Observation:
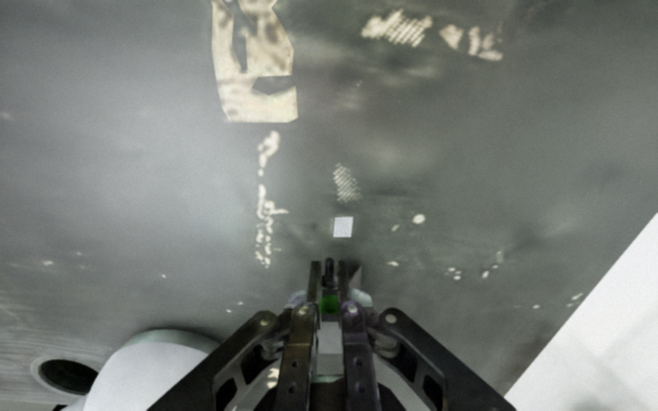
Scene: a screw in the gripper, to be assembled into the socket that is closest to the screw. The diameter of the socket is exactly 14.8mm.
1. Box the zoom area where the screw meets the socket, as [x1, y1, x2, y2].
[290, 240, 390, 340]
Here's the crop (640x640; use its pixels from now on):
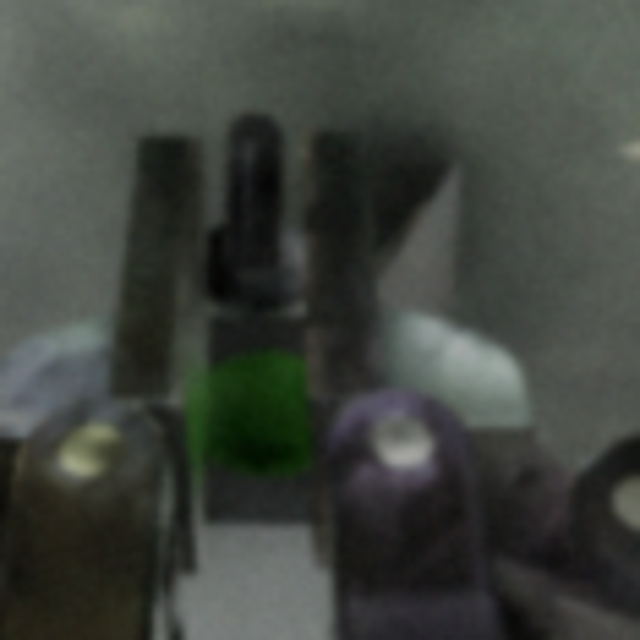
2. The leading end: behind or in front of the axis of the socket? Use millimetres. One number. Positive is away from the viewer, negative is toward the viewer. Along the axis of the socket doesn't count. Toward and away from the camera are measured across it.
2.2
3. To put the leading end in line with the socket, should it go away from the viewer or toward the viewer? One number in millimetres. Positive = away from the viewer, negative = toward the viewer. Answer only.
-2.2
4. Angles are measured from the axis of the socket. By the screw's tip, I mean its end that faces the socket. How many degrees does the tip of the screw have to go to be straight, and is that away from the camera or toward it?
4°, away from the camera
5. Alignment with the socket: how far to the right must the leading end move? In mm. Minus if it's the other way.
1.6
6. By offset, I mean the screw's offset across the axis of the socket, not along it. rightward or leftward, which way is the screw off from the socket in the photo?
leftward
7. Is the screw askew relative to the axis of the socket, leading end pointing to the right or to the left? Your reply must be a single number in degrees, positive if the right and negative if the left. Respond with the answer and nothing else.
-1
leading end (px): (251, 293)
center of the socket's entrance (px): (267, 411)
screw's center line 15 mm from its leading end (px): (253, 179)
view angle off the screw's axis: 50°
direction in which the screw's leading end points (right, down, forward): [-0.02, 0.93, 0.37]
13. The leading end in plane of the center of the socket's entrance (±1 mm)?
no
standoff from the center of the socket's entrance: 15.4 mm
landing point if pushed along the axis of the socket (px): (252, 396)
